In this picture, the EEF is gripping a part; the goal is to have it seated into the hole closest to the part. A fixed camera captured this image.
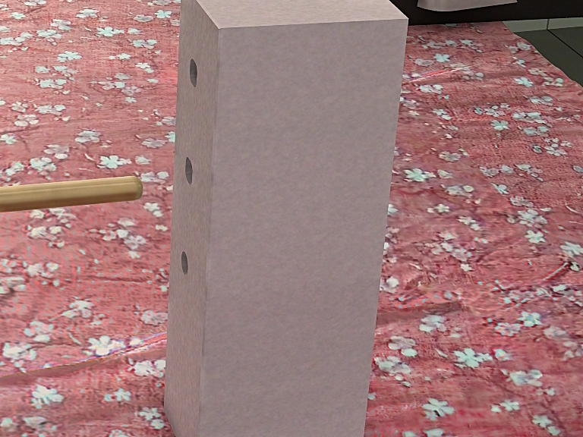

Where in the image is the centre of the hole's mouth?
(188, 171)
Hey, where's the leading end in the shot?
(142, 187)
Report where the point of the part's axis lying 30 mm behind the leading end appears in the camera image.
(43, 195)
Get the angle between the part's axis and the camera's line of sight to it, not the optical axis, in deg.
76°
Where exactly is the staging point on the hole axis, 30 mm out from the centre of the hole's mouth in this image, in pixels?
(91, 178)
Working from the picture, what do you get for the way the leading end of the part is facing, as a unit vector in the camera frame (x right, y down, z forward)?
[0.94, -0.09, 0.33]
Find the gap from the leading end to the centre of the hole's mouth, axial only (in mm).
15 mm
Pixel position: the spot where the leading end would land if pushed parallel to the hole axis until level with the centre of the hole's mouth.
(188, 183)
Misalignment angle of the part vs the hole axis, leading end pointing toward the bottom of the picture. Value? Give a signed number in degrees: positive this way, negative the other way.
0
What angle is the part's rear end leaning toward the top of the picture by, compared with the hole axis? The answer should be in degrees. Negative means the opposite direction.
0
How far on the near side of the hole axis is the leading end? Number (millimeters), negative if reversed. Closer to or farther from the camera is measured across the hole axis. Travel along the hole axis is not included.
-2
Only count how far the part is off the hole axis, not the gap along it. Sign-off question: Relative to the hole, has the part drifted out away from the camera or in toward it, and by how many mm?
Out away from the camera, 2 mm
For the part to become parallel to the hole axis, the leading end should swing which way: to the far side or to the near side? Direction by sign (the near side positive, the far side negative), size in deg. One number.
1
